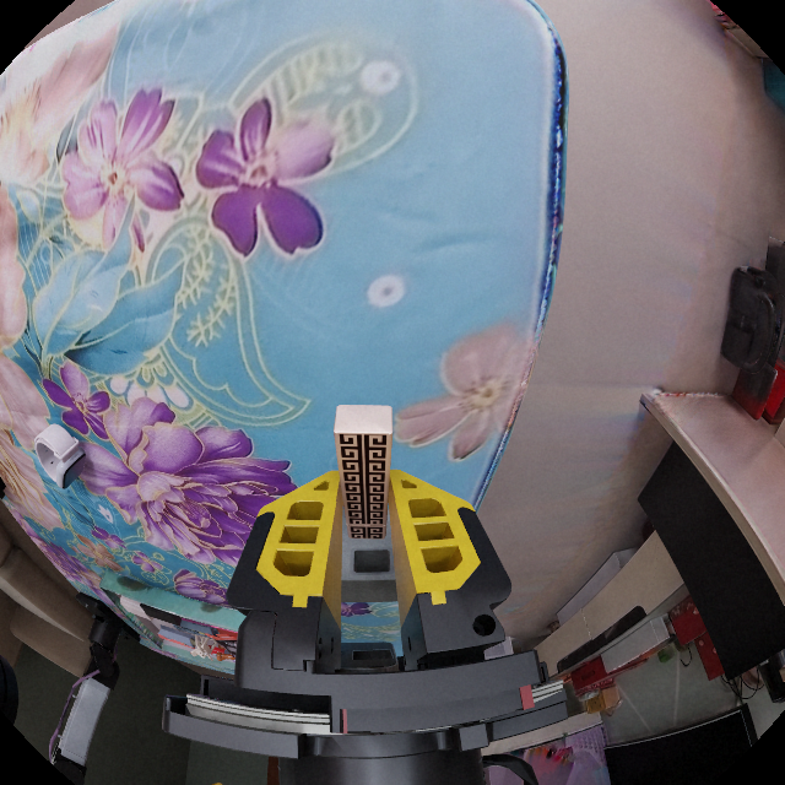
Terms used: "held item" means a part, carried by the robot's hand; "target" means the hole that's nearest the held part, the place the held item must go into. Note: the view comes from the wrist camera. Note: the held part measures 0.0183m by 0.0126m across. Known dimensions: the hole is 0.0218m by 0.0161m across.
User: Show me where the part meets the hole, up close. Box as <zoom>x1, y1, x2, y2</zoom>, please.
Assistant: <zoom>210, 330, 490, 610</zoom>
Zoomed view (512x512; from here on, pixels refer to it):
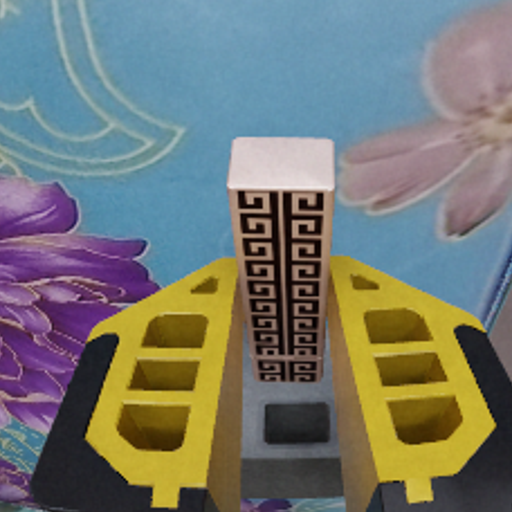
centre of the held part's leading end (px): (287, 364)
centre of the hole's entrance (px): (296, 423)
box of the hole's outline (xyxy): [263, 402, 331, 443]
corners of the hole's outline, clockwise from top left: (264, 403), (328, 402), (331, 443), (263, 443)
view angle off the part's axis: 25 degrees
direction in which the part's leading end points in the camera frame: [-0.04, 0.74, 0.67]
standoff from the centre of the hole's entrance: 45.5 mm
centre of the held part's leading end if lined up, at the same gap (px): (293, 342)

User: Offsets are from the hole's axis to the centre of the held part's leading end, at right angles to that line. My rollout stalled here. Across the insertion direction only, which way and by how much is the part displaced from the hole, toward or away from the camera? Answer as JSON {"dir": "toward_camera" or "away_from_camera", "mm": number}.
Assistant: {"dir": "toward_camera", "mm": 7.3}

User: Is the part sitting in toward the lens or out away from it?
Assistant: in

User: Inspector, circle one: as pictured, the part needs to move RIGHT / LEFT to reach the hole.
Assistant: Right

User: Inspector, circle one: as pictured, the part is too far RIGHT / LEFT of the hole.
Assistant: Left

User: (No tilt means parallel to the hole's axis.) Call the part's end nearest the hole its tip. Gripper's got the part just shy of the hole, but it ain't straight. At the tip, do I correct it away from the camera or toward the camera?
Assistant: Toward

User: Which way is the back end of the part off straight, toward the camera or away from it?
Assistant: Toward the camera, by 10°.
